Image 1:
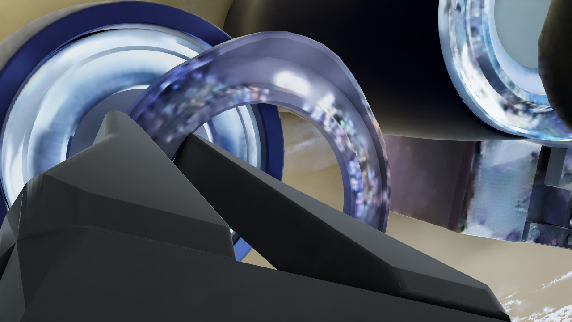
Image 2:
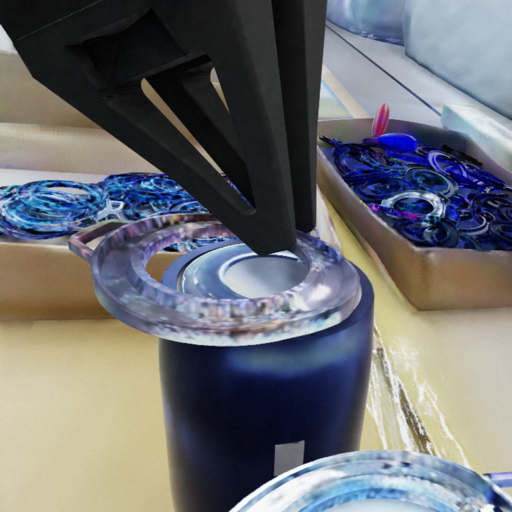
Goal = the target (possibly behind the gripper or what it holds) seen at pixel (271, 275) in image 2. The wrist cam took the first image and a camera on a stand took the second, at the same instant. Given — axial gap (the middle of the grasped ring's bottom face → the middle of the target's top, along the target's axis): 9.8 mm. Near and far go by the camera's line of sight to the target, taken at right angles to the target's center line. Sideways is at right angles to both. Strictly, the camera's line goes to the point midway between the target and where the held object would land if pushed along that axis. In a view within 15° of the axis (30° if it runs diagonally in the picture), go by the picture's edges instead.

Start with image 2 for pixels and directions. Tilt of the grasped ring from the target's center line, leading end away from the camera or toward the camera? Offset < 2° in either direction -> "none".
none

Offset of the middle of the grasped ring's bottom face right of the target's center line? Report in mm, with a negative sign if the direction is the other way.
-14

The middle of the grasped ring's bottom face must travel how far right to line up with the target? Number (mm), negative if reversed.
+14

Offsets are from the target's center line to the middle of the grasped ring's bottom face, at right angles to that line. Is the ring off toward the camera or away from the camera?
toward the camera

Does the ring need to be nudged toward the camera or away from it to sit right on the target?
Away from it

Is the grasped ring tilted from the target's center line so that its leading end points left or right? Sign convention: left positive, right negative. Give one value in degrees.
+0.3

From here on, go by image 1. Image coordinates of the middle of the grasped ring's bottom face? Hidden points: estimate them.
[252, 212]

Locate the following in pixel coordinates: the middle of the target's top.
[147, 166]

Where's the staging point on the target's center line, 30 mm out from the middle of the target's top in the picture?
[186, 184]

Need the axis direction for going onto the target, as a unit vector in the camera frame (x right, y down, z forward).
[-0.43, -0.11, 0.90]

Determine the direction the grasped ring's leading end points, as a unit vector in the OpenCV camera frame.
[-0.43, -0.10, 0.90]

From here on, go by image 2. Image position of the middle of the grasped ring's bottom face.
[224, 276]

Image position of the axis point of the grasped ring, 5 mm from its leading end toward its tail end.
[224, 262]

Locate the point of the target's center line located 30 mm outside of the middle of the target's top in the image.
[273, 194]

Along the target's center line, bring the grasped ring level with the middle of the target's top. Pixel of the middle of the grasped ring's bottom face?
[225, 303]

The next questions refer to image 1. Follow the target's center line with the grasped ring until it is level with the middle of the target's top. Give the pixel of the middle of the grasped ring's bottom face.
[236, 205]
